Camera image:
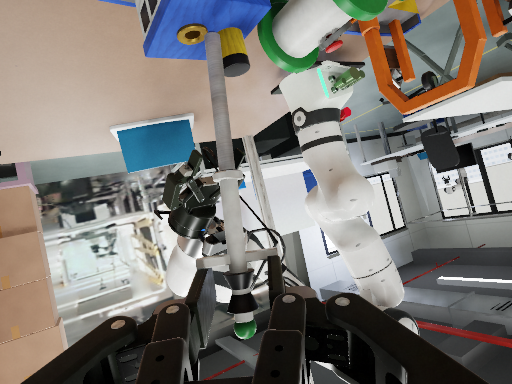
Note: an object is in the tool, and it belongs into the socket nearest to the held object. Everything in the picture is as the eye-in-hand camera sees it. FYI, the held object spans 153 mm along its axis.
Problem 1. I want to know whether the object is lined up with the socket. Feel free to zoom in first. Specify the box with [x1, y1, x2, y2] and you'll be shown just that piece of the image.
[150, 0, 270, 120]
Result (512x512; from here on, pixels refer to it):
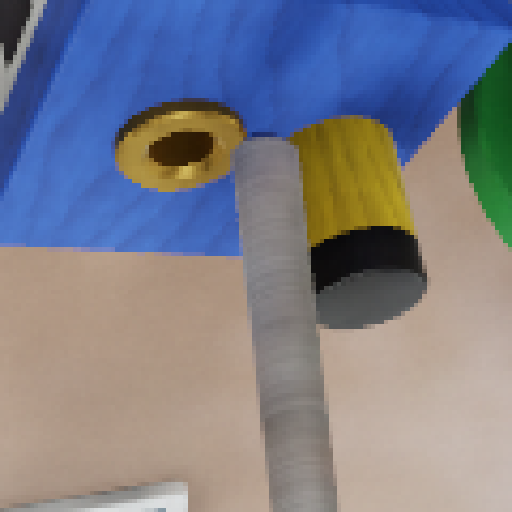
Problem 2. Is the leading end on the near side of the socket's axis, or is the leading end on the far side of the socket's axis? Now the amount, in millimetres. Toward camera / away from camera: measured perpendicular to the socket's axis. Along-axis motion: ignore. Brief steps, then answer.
Leading end at (263, 141), socket at (183, 155)
Gap along the axis ≈ 5.9 mm
Pushed straight in, it lands at (251, 94)
Its miss has a component of 44.6 px to the near side
Scale that way ≈ 4.66 px/mm
Offset = 44.6 / 4.66 = 9.6 mm
Answer: Near side, 9.6 mm
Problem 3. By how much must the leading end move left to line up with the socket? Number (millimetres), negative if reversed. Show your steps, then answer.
Leading end at (263, 141), socket at (183, 155)
Gap along the axis ≈ 5.9 mm
Pushed straight in, it lands at (251, 94)
Its miss has a component of 80.4 px right
Scale that way ≈ 8.13 px/mm
Offset = 80.4 / 8.13 = 9.9 mm
Answer: 9.9
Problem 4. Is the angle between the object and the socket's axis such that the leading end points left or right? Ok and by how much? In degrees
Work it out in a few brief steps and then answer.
Leading end at (263, 141)
30 mm back along its center line: (290, 384)
If it were straight, that would be at (320, 379)
The difference has a component of 30.6 px left
At about 8.45 px/mm, that's 30.6 / 8.45 = 3.6 mm
Its rear end leans asin(3.6 / 30) = 7° that way, so its leading end points right
Answer: Right, 7°
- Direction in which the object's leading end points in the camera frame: [-0.12, -0.99, 0.06]
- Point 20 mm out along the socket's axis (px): (219, 305)
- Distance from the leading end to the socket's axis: 13.8 mm
